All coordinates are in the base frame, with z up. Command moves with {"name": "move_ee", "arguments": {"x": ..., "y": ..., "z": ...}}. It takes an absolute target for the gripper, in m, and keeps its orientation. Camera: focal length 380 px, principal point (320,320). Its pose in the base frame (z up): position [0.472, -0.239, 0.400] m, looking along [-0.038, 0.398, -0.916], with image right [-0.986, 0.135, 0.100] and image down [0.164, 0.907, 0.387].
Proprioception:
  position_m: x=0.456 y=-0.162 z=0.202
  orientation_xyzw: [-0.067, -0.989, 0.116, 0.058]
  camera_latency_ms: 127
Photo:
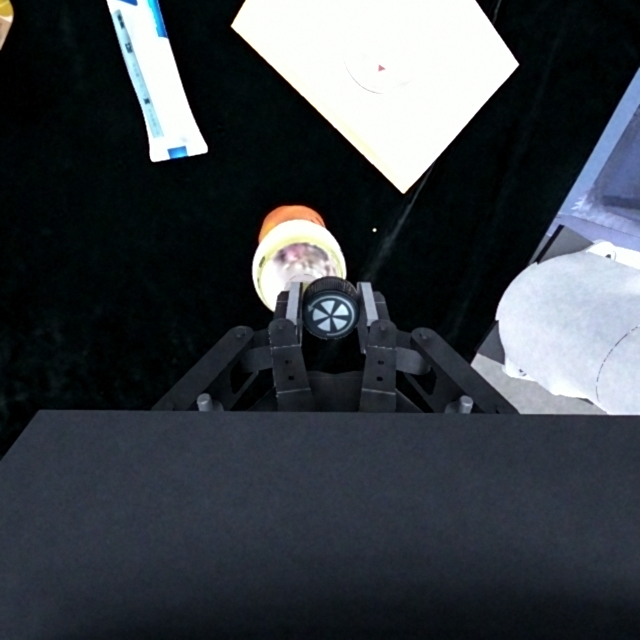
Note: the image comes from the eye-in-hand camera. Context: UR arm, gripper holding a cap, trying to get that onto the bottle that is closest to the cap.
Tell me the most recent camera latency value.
127 ms
